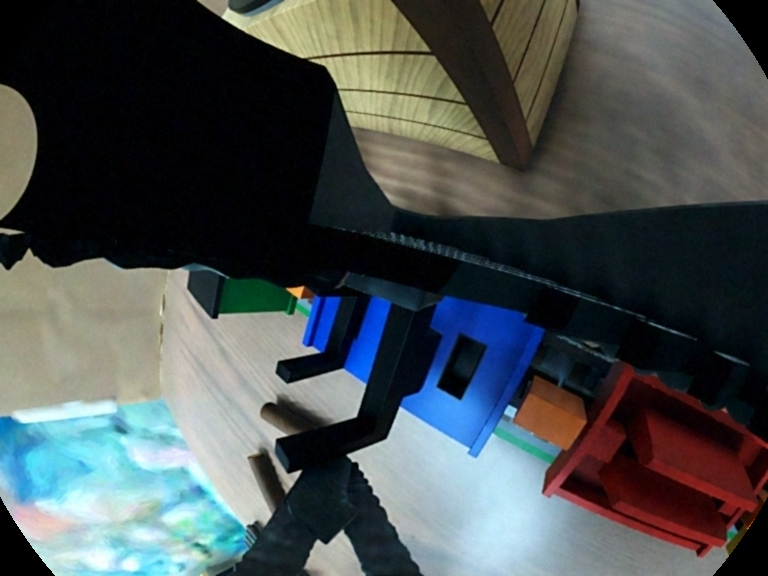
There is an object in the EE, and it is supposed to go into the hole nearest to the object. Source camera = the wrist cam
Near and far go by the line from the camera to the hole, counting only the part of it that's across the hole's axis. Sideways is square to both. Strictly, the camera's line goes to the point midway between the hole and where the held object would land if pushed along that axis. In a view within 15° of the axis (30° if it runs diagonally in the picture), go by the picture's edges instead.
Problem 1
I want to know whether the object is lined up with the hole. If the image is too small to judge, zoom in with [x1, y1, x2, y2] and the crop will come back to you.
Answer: [240, 150, 530, 440]
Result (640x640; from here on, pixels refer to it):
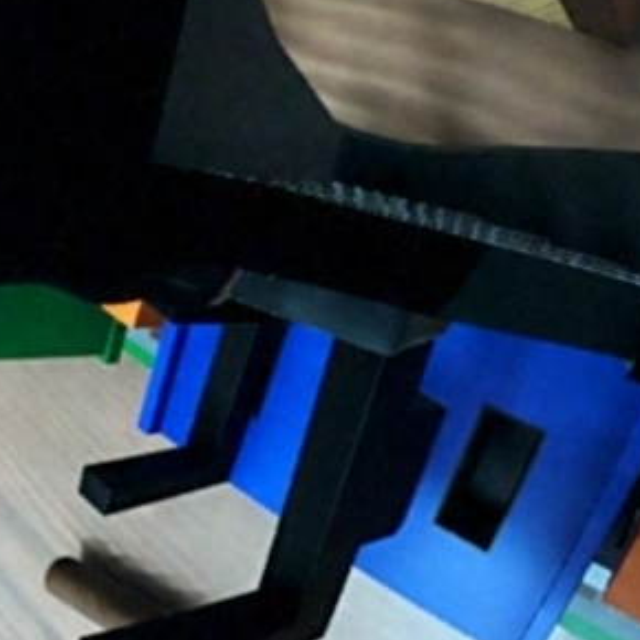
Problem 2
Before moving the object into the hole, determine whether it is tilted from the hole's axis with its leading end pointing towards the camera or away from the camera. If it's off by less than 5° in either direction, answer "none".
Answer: Towards
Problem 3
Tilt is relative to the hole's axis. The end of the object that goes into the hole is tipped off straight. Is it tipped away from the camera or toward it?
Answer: toward
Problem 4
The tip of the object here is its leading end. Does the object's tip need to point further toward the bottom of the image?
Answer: No
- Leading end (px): (409, 456)
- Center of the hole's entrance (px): (486, 480)
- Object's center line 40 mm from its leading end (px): (138, 511)
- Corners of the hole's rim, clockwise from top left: (486, 409), (539, 435), (485, 548), (437, 521)
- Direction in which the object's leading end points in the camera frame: [0.73, 0.02, 0.68]
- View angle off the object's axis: 41°
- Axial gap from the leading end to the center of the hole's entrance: 24 mm
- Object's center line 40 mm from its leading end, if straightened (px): (207, 537)
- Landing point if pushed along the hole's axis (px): (468, 430)
